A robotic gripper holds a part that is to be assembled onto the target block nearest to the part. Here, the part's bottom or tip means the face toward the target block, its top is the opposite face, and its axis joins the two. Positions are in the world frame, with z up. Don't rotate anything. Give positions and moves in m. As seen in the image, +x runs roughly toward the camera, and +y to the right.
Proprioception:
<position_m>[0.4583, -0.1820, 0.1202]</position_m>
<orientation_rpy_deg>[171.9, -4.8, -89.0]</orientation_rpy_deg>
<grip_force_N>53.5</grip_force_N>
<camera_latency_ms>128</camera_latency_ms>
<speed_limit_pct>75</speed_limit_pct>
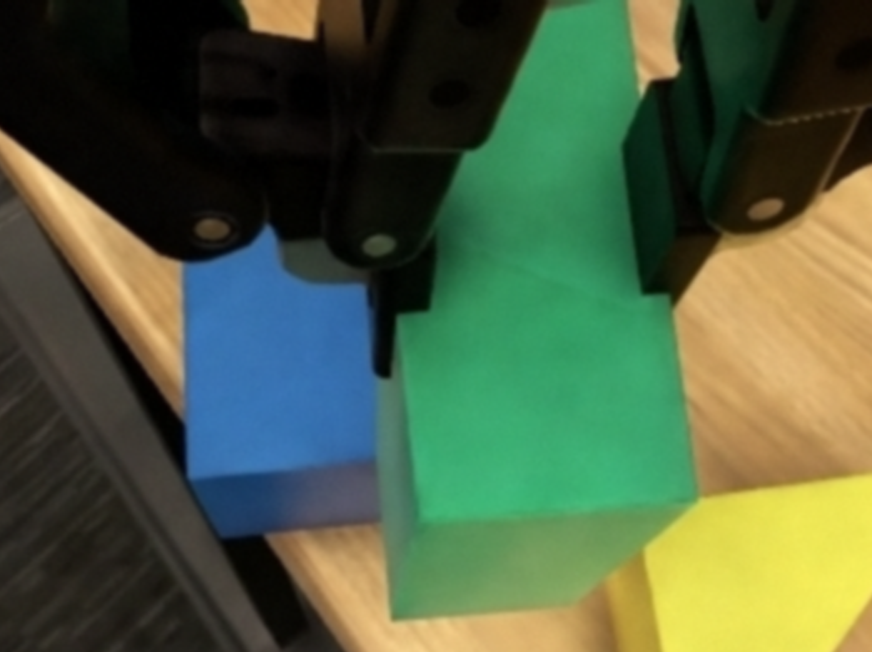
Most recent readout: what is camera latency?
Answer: 128 ms
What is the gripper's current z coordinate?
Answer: 0.1202
